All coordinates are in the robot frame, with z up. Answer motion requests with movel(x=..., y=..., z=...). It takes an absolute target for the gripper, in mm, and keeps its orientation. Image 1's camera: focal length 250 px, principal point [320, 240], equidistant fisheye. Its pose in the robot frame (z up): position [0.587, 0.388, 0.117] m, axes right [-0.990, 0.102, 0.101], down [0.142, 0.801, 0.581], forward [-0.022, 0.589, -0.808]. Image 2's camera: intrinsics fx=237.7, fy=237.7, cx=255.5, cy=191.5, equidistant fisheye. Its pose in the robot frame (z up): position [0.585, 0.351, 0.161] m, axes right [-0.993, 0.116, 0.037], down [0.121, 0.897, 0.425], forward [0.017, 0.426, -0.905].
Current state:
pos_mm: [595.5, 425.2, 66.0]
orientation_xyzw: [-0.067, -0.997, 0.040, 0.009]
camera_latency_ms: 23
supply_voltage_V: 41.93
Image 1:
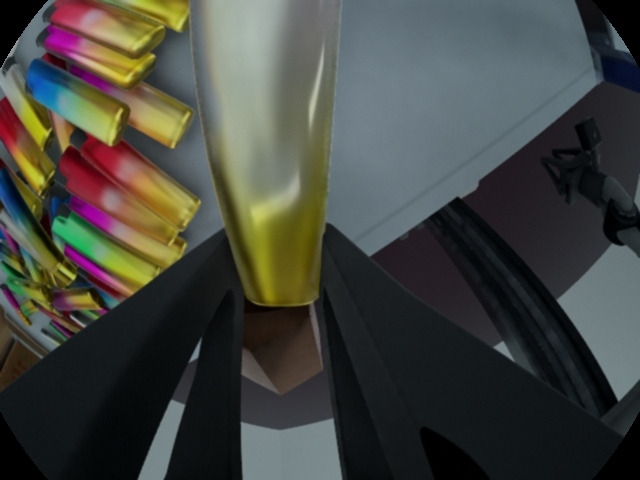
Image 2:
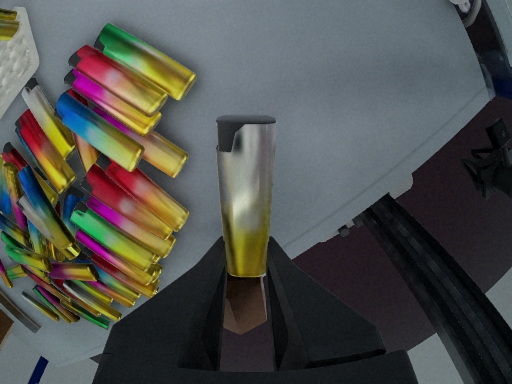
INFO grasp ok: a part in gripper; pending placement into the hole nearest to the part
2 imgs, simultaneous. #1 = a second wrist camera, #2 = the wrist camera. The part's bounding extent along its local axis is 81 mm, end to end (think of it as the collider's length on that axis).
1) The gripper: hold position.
movel(x=595.5, y=425.2, z=66.0)
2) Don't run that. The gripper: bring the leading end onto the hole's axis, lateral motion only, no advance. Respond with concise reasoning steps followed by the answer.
Now at [595.5, 425.2, 66.0]
Move by [9.4, 0.0, -3.2]
x: 595.5 + 9.4 = 604.9
y: 425.2 + 0.0 = 425.2
z: 66.0 - 3.2 = 62.8
=> movel(x=604.9, y=425.2, z=62.8)
